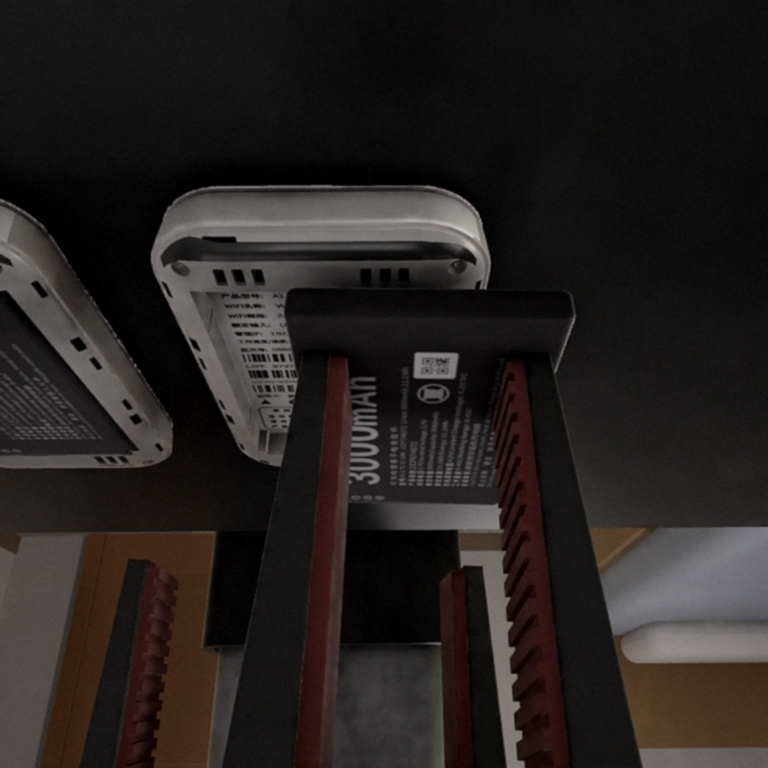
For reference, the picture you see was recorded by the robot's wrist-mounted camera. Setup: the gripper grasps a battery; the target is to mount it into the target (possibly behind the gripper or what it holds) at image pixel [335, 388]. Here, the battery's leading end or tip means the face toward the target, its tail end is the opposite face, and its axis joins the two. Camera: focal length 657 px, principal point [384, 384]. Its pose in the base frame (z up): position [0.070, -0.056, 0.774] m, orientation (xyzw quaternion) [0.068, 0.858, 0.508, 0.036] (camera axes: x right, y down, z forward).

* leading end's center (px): [420, 405]
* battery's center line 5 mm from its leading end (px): [420, 425]
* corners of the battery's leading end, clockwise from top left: [285, 284], [572, 287], [506, 482], [324, 479]
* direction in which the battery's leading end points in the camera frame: [0.02, -0.83, 0.56]
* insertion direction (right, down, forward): [-0.01, -0.88, 0.48]
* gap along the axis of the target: 10 mm
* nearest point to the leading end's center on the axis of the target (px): [334, 425]
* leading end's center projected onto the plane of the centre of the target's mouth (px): [418, 366]
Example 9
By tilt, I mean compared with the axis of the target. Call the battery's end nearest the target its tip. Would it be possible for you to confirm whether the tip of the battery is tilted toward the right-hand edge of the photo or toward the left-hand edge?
It is tilted toward the right-hand edge.
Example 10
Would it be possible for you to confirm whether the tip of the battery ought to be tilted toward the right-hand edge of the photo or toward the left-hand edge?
It ought to be tilted toward the left-hand edge.
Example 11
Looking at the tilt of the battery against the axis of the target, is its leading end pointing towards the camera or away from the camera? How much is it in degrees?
5° away
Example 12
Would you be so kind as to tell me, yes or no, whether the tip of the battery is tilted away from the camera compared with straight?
Yes
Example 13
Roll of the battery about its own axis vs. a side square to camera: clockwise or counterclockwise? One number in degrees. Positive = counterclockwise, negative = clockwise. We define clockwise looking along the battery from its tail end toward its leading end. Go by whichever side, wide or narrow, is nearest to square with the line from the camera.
-2
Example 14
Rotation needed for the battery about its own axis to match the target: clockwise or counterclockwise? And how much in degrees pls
1° clockwise
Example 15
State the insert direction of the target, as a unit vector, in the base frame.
[0.00, 0.00, -1.00]
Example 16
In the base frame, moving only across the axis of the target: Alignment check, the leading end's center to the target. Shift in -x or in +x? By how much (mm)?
21 mm +x
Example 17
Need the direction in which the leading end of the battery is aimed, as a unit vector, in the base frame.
[-0.02, 0.09, -1.00]
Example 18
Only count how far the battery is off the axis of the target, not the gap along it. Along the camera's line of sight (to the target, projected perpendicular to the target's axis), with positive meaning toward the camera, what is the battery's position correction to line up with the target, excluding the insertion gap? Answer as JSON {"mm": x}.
{"mm": -10}
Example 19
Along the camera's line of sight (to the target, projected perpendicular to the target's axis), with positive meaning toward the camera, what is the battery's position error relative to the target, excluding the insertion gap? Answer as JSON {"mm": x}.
{"mm": 10}
